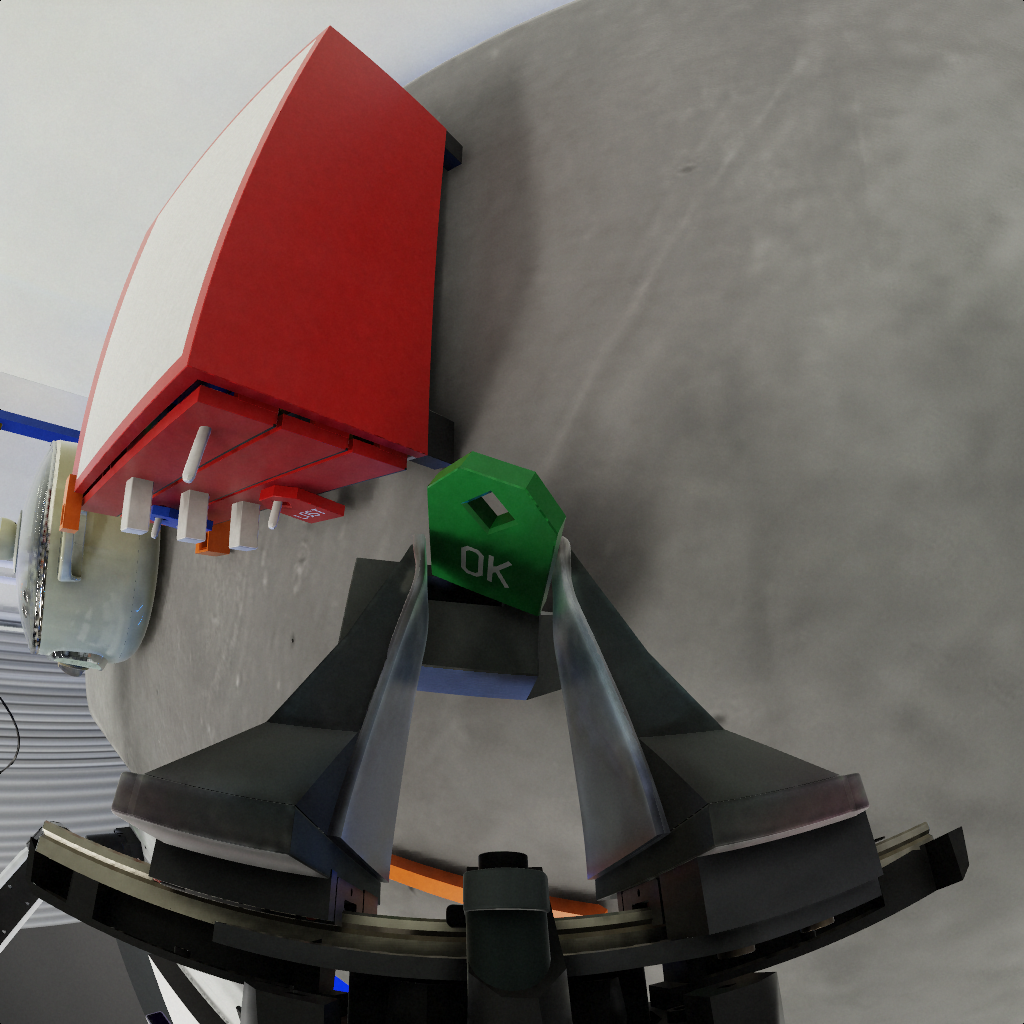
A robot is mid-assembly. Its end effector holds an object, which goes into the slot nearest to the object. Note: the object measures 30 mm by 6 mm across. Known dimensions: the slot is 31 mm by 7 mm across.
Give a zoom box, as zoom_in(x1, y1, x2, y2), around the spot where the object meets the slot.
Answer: zoom_in(370, 380, 680, 690)
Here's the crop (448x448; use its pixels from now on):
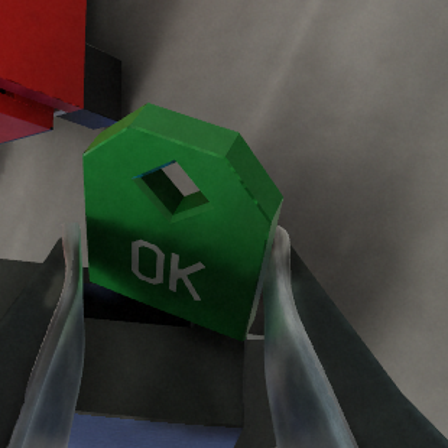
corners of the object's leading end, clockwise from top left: (103, 258), (255, 317), (243, 343), (88, 281)
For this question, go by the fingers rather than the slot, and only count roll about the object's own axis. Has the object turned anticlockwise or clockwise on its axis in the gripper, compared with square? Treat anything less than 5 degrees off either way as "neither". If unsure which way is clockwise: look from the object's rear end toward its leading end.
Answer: clockwise
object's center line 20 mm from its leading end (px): (176, 225)
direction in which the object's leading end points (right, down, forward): [-0.08, 0.70, 0.71]
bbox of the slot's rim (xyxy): [27, 277, 196, 327]
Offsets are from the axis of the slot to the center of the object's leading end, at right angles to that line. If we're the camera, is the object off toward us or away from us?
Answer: toward us
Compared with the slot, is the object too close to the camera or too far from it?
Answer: Too close
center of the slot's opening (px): (112, 302)
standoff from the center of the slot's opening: 5 mm
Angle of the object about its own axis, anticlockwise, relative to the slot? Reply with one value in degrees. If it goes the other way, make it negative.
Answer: -20
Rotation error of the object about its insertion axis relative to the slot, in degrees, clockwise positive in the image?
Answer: +20
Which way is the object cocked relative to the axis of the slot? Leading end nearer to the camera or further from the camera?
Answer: nearer
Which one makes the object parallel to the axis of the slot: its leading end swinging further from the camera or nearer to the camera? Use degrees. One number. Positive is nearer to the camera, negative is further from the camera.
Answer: -11
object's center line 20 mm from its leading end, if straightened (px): (175, 245)
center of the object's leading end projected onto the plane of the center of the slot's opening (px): (169, 311)
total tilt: 11 degrees
